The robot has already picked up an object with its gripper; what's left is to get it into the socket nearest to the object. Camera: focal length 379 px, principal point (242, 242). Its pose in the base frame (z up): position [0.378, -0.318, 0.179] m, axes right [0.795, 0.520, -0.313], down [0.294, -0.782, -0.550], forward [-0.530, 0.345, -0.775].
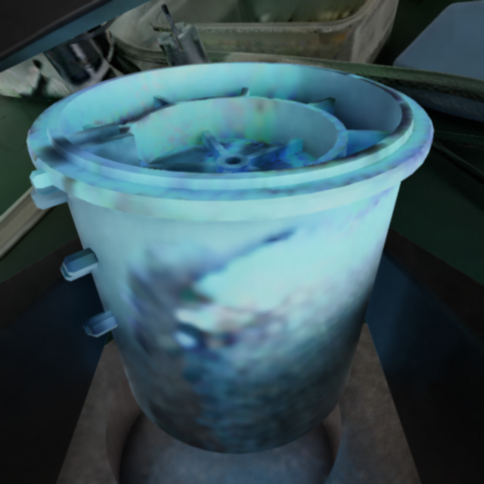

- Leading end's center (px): (238, 340)
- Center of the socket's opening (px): (224, 404)
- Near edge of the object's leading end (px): (245, 455)
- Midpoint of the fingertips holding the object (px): (245, 234)
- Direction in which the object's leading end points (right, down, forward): [0.02, 0.80, 0.60]
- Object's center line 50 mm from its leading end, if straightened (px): (233, 120)
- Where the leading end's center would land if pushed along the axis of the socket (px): (239, 389)

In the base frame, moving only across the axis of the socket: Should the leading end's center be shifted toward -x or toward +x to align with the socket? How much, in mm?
-x, 0.3 mm

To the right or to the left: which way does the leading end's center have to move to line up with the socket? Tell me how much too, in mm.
Left, 4.0 mm

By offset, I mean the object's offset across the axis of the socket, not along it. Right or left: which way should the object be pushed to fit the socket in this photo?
It should be pushed to the left.

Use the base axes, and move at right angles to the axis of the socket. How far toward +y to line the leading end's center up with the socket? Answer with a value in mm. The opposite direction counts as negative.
-5.0

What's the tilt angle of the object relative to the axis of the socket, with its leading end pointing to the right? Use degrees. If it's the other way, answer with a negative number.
0

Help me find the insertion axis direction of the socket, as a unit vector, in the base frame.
[0.00, -0.50, -0.87]

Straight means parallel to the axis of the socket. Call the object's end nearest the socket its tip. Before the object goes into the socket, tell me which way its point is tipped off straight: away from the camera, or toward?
Away

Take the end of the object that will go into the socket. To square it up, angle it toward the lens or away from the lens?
Toward the lens

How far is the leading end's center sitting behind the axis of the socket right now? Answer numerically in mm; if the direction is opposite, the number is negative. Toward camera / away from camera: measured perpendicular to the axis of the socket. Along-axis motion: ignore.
4.1

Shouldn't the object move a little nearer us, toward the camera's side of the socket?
Yes
